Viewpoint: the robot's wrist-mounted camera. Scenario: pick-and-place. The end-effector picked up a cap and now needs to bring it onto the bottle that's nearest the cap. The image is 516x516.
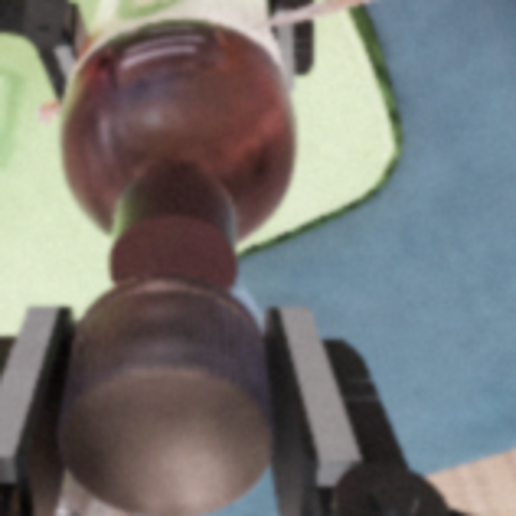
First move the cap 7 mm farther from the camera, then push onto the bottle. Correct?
No. Swing the cap's rear end 7° farther from the camera, pivoting on its leading end. Then make that move, and push it straight on.
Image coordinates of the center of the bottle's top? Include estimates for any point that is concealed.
(173, 269)
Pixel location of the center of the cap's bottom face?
(168, 350)
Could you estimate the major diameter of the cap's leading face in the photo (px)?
190
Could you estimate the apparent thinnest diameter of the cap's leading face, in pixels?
149
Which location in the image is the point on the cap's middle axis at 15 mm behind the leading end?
(167, 413)
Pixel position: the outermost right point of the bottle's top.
(238, 271)
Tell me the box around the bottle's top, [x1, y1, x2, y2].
[107, 215, 237, 316]
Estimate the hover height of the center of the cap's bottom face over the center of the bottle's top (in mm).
31
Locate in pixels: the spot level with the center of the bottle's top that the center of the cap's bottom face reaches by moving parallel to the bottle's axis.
(172, 242)
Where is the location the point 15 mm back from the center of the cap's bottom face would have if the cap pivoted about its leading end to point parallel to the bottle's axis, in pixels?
(165, 421)
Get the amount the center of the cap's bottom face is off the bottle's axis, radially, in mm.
7
